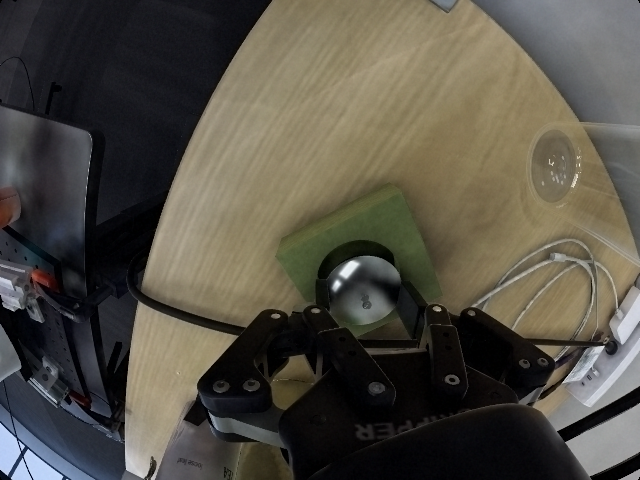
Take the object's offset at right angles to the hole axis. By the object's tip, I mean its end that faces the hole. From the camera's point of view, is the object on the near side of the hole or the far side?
The far side.
